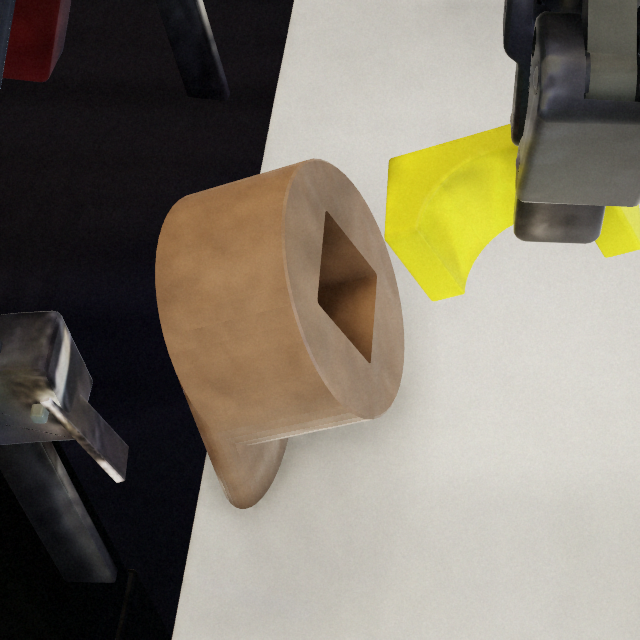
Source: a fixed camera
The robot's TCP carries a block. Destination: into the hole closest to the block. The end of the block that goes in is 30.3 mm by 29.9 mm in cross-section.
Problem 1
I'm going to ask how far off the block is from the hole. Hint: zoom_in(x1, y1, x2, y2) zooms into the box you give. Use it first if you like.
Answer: zoom_in(210, 50, 590, 430)
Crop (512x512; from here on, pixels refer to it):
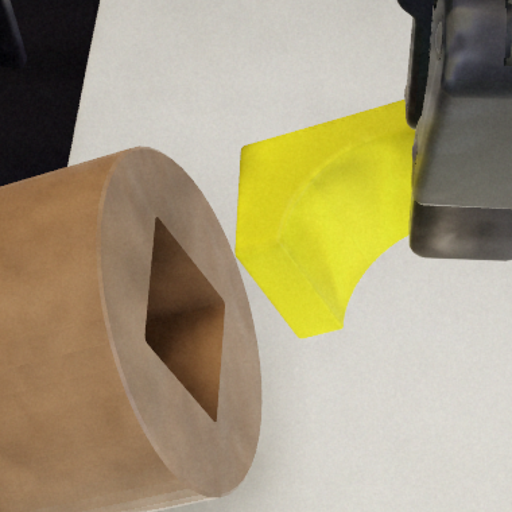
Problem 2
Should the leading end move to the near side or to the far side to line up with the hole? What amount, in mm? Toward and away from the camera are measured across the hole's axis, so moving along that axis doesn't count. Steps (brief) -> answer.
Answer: Leading end at (268, 243), hole at (186, 320)
Gap along the axis ≈ 23.3 mm
Pushed straight in, it lands at (166, 270)
Its miss has a component of 7.3 px to the near side
Scale that way ≈ 1.91 px/mm
Offset = 7.3 / 1.91 = 3.8 mm
Answer: Far side, 3.8 mm
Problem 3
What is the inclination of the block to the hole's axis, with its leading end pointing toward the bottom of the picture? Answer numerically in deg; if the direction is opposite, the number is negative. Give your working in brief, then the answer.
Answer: Leading end at (268, 243)
30 mm back along its center line: (405, 204)
If it were straight, that would be at (406, 207)
The difference has a component of 3.0 px toward the top of the picture
At about 5.08 px/mm, that's 3.0 / 5.08 = 0.6 mm
Its rear end leans asin(0.6 / 30) = 1° that way, so its leading end points toward the bottom of the picture
Answer: 1
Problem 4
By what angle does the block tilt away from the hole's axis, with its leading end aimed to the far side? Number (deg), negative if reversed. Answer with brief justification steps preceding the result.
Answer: If it were straight, the block would be seen about 69° from end-on
It's seen about 69° from end-on
Its rear end leans 69 - 69 = 0°
Answer: 0
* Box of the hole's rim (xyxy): [144, 213, 225, 425]
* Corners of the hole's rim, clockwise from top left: (155, 213), (225, 302), (217, 425), (144, 340)
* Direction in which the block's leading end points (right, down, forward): [-0.88, 0.23, 0.42]
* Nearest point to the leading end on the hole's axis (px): (288, 294)
